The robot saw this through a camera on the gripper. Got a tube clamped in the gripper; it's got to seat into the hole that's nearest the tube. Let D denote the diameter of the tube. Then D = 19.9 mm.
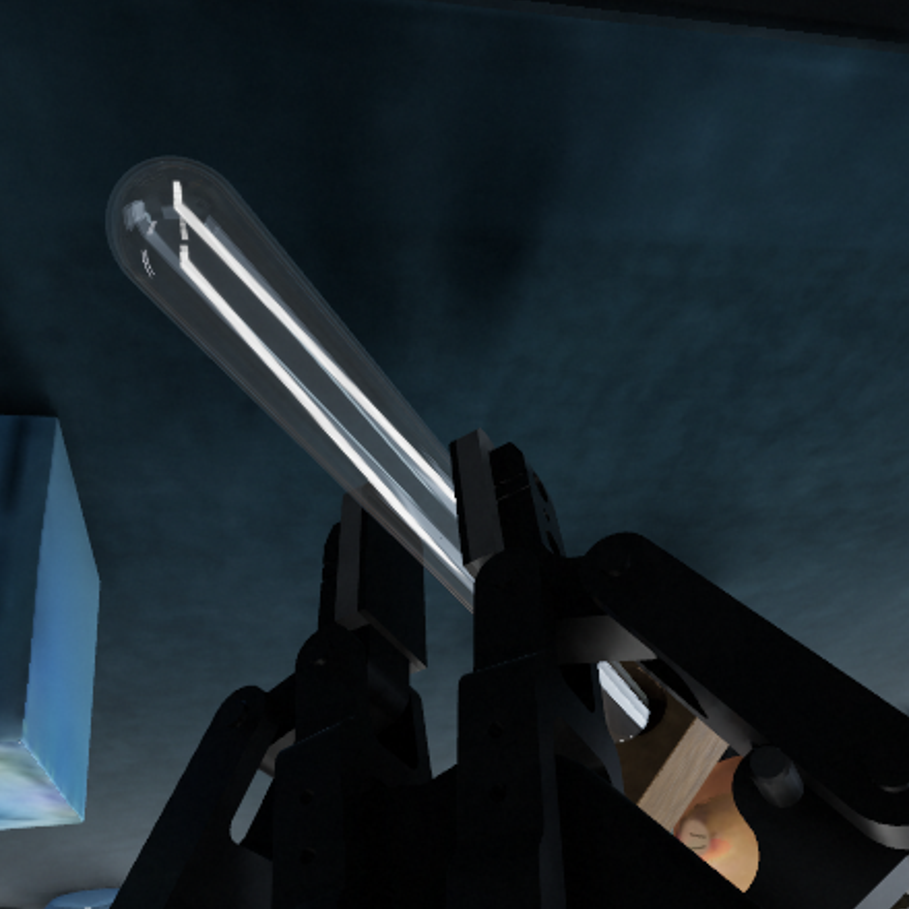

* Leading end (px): (618, 712)
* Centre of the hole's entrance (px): (631, 701)
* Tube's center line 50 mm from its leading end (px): (557, 645)
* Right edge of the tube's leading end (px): (649, 707)
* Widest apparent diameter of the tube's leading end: 63 px
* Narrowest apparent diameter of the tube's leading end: 58 px
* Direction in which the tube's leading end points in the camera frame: [0.46, 0.51, 0.73]
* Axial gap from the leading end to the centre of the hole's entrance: 14 mm
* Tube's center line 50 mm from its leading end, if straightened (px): (576, 663)
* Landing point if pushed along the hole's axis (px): (628, 723)
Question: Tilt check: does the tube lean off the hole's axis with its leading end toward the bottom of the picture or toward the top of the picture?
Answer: Down
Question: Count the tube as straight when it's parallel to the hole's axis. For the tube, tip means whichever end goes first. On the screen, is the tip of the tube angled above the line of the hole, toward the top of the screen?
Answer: No
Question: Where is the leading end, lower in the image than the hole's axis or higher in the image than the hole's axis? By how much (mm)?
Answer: Lower, 7 mm
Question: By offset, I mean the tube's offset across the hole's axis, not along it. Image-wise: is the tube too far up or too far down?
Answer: Too far down
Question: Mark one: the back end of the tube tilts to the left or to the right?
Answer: left
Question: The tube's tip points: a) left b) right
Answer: b
